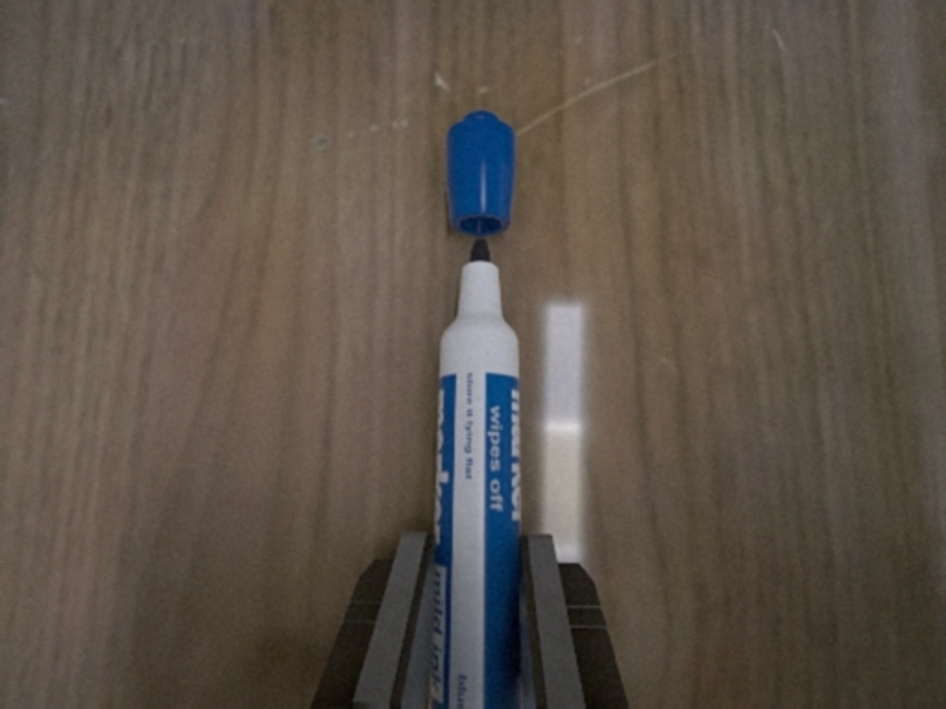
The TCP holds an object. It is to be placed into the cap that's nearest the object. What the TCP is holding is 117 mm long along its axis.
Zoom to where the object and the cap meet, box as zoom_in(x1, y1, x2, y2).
zoom_in(400, 150, 590, 340)
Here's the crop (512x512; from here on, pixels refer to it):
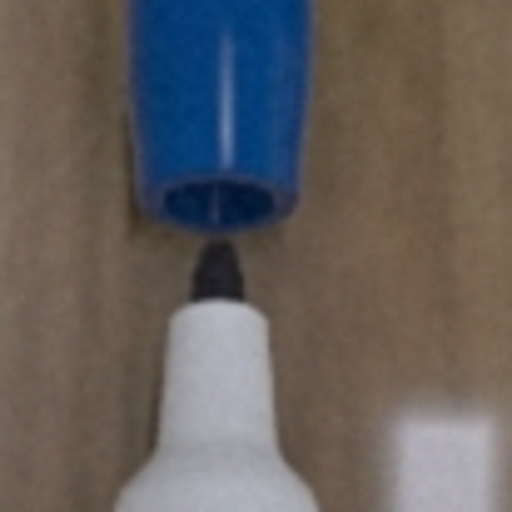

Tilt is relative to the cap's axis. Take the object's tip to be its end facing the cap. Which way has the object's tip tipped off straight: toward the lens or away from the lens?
Away from the lens, by 7.0°.

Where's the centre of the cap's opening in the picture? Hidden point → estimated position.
(218, 204)

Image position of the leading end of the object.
(213, 236)

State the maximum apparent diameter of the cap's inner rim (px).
113 px

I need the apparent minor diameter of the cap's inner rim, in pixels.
44 px

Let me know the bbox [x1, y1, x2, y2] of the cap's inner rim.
[162, 182, 275, 226]

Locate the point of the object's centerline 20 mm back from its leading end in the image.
(210, 442)

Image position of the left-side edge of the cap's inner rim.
(161, 204)

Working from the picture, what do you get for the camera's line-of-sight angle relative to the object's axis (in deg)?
62.2 degrees

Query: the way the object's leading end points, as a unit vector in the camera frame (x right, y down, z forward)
[0.01, -0.97, 0.24]

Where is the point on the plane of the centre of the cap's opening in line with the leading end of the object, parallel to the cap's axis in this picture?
(213, 197)

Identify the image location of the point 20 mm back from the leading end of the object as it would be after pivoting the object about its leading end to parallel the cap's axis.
(211, 449)

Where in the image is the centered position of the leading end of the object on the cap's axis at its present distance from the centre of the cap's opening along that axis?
(218, 243)
